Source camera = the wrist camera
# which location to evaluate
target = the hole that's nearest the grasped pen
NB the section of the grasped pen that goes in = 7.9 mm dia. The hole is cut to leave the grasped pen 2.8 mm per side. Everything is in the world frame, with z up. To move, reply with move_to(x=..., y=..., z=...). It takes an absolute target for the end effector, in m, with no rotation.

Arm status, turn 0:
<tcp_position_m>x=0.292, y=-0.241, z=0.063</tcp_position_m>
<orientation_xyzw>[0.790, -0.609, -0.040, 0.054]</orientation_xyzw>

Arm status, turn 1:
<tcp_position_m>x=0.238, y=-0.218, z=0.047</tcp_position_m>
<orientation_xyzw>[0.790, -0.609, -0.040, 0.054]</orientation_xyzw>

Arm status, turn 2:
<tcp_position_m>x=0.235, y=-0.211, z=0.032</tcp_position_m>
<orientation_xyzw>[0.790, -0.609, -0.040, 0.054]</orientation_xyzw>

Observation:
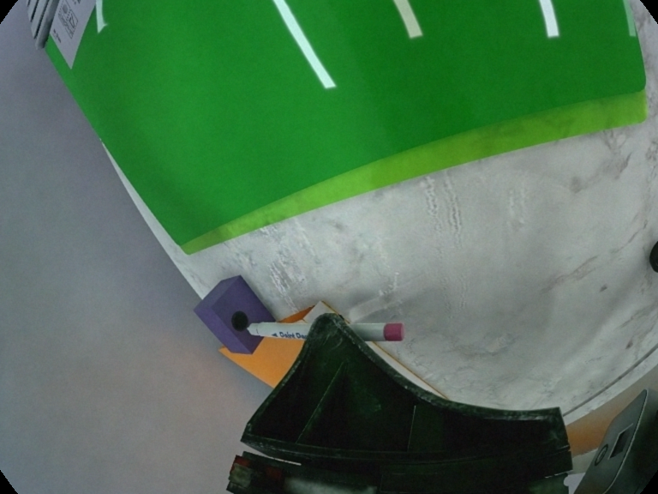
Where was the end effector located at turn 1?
x=0.238, y=-0.218, z=0.047
